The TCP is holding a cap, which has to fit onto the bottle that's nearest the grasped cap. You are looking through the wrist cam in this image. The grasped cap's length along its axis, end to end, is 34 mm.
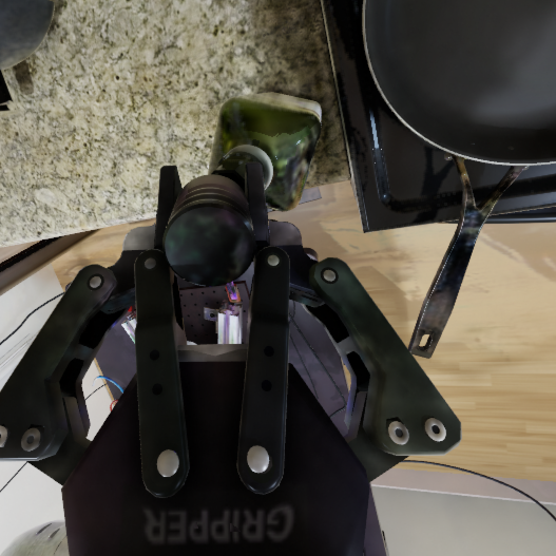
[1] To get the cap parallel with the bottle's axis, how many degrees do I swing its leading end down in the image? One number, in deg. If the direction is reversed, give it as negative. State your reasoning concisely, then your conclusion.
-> Leading end at (212, 209)
30 mm back along its center line: (209, 242)
If it were straight, that would be at (186, 239)
The difference has a component of 1.6 px down in the image
At about 2.67 px/mm, that's 1.6 / 2.67 = 0.6 mm
Its tail end leans asin(0.6 / 30) = 1° that way, so its leading end points up in the image
Answer: 1

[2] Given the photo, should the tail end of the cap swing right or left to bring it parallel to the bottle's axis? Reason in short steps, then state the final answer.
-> Leading end at (212, 209)
30 mm back along its center line: (209, 242)
If it were straight, that would be at (186, 239)
The difference has a component of 22.3 px right
At about 2.81 px/mm, that's 22.3 / 2.81 = 7.9 mm
Its tail end leans asin(7.9 / 30) = 15° that way, so its leading end points left
Answer: left
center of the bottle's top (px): (226, 194)
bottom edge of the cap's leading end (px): (212, 242)
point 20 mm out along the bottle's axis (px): (214, 207)
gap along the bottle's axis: 23.0 mm
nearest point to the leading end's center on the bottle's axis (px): (212, 209)
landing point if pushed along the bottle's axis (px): (226, 193)
